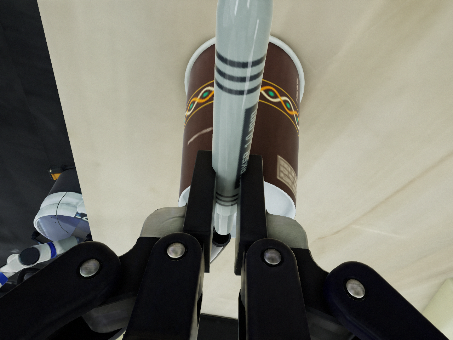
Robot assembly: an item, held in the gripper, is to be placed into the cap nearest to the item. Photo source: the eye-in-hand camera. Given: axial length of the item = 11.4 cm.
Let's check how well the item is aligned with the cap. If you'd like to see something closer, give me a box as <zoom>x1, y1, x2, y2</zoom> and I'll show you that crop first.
<zoom>180, 170, 280, 270</zoom>
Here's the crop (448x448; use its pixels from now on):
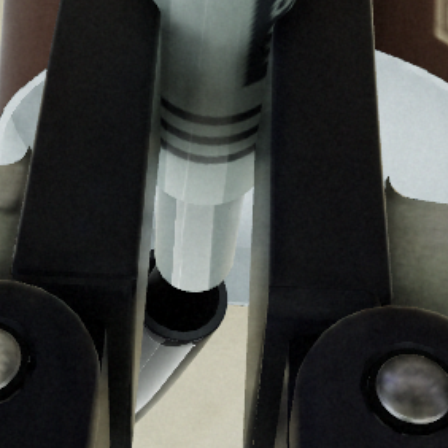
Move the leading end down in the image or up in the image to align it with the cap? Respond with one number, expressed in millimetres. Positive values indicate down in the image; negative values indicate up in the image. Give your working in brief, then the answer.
Leading end at (194, 253), cap at (178, 291)
Gap along the axis ≈ 12.8 mm
Pushed straight in, it lands at (163, 300)
Its miss has a component of 11.0 px down in the image
Scale that way ≈ 7.69 px/mm
Offset = 11.0 / 7.69 = 1.4 mm
Final answer: -1.4
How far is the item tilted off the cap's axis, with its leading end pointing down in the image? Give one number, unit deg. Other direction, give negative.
-4
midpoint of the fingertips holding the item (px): (217, 7)
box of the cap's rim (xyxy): [138, 252, 219, 332]
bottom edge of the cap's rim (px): (178, 332)
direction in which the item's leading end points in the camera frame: [-0.05, 0.56, 0.83]
